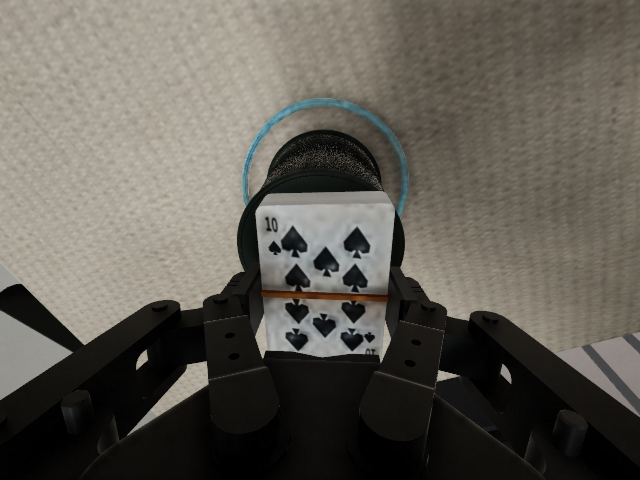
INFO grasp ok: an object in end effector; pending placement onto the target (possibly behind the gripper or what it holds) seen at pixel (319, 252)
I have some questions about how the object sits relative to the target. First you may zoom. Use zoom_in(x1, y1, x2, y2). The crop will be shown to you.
zoom_in(140, 120, 420, 400)
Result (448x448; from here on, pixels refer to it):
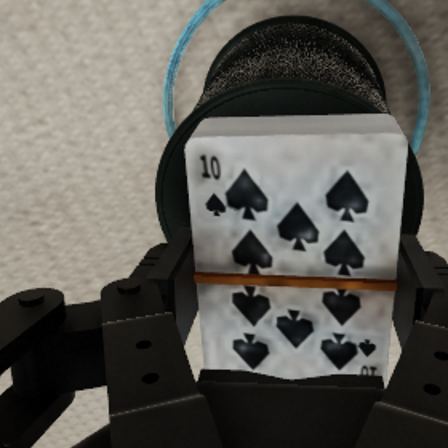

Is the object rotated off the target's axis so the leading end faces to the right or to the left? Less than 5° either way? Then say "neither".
neither

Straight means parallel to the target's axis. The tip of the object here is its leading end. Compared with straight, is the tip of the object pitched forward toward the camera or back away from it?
The tip is pitched back away from the camera.

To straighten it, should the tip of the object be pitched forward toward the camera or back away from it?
The tip should be pitched forward toward the camera.

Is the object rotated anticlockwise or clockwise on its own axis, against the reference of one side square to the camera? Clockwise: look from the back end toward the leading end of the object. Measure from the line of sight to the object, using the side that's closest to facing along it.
anticlockwise

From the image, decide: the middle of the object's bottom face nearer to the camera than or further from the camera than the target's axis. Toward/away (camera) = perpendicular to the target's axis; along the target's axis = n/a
further
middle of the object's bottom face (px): (297, 248)
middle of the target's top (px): (287, 211)
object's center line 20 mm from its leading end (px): (295, 285)
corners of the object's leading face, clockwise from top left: (187, 117), (400, 112), (387, 355), (215, 355)
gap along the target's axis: 9.0 mm
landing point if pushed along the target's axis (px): (298, 232)
